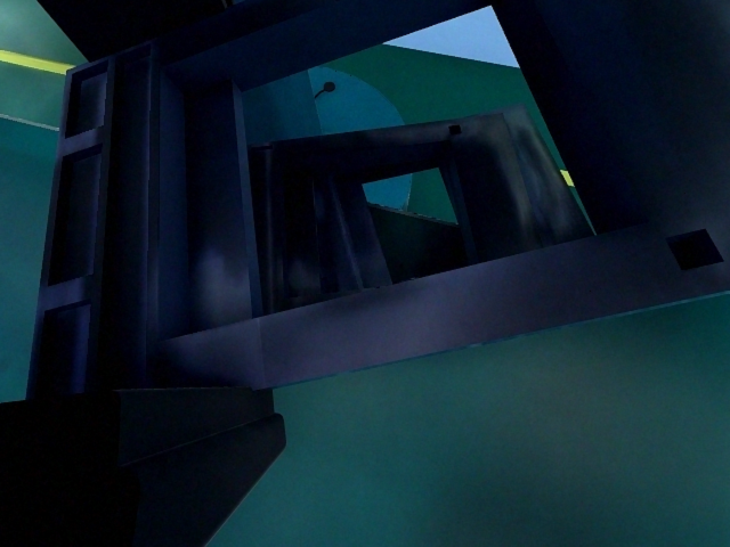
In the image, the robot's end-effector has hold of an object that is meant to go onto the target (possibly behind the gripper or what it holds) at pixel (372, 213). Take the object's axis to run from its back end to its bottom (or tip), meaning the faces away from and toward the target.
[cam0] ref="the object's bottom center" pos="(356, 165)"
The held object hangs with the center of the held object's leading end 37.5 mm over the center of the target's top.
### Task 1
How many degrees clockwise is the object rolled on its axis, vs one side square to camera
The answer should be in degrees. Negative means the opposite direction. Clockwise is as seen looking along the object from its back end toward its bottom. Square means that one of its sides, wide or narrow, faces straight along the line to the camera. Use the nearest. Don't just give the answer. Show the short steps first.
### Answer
Across its bottom, its midline runs from (104, 240) to (681, 67)
Square to the camera, that would run from (103, 271) to (658, 38)
So it's rolled about 7° clockwise
=> 7

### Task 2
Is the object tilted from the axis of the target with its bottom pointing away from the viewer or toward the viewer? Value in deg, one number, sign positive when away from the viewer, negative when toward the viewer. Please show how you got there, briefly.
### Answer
Bottom at (356, 165)
10 mm back along its center line: (335, 109)
If it were straight, that would be at (351, 106)
The difference has a component of 1.0 px toward the viewer
At about 7.6 px/mm, that's 1.0 / 7.6 = 0.1 mm
Its back end leans asin(0.1 / 10) = 1° that way, so its bottom points away from the viewer
=> 1

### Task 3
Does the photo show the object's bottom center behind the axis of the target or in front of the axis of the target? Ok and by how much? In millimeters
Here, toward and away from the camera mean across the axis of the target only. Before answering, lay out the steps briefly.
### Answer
Bottom at (356, 165), target at (372, 213)
Gap along the axis ≈ 37.5 mm
Pushed straight on, it lands at (366, 259)
Its miss has a component of 45.0 px toward the viewer
Scale that way ≈ 3.68 px/mm
Offset = 45.0 / 3.68 = 12.2 mm
=> 12.2 mm in front

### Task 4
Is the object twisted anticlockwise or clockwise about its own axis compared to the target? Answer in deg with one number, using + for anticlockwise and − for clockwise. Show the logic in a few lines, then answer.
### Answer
Across its bottom, its midline runs from (104, 240) to (681, 67)
Matched to the target, that would run from (105, 223) to (693, 87)
So it's rolled about 4° anticlockwise
=> 4

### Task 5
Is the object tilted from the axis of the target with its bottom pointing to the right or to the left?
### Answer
right

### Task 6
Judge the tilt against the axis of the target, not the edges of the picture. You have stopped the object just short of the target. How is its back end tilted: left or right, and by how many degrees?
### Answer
Left, 9°
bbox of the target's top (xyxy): [213, 111, 559, 337]
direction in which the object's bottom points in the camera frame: [0.20, 0.27, 0.94]
